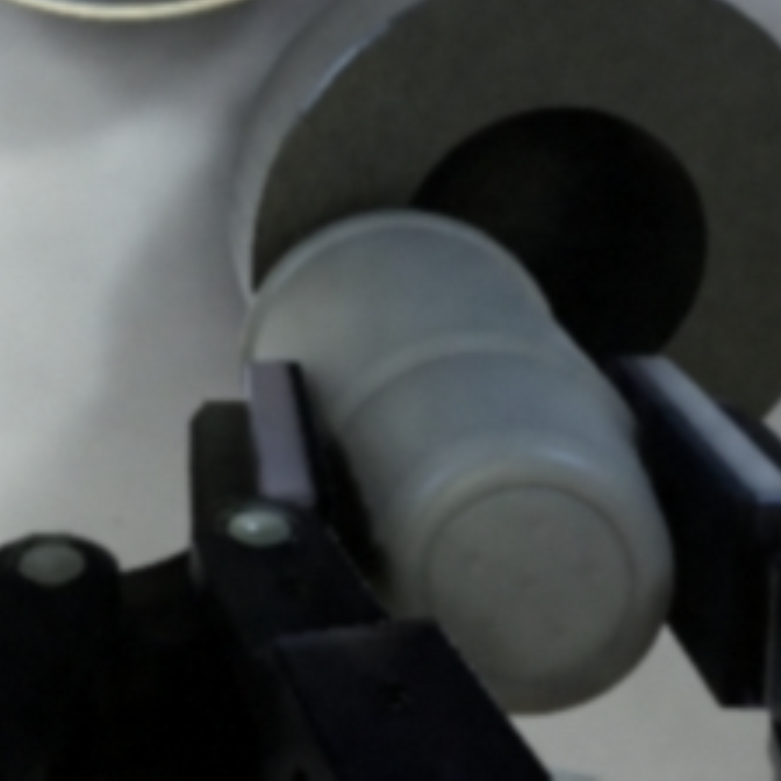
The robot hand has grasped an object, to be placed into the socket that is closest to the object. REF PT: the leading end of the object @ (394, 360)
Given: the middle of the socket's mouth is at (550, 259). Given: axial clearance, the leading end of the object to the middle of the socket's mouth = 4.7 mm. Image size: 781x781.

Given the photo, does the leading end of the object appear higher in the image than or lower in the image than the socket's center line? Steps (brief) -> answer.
Leading end at (394, 360), socket at (550, 259)
Gap along the axis ≈ 4.7 mm
Pushed straight in, it lands at (386, 347)
Its miss has a component of 88.3 px toward the bottom of the picture
Scale that way ≈ 6.24 px/mm
Offset = 88.3 / 6.24 = 14.2 mm
Answer: lower
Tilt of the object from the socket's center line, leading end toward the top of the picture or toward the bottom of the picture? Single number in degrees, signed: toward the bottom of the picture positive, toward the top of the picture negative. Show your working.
Leading end at (394, 360)
50 mm back along its center line: (473, 494)
If it were straight, that would be at (504, 550)
The difference has a component of 53.6 px toward the top of the picture
At about 8.13 px/mm, that's 53.6 / 8.13 = 6.6 mm
Its back end leans asin(6.6 / 50) = 8° that way, so its leading end points toward the bottom of the picture
Answer: 8
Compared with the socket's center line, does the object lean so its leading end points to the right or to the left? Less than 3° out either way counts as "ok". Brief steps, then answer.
Leading end at (394, 360)
50 mm back along its center line: (473, 494)
If it were straight, that would be at (504, 550)
The difference has a component of 34.5 px to the left
At about 8.99 px/mm, that's 34.5 / 8.99 = 3.8 mm
Its back end leans asin(3.8 / 50) = 4° that way, so its leading end points to the right
Answer: right
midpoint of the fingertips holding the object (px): (442, 429)
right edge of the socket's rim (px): (706, 258)
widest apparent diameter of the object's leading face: 314 px
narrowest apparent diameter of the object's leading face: 300 px
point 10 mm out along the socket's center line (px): (575, 283)
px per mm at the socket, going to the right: 6.7
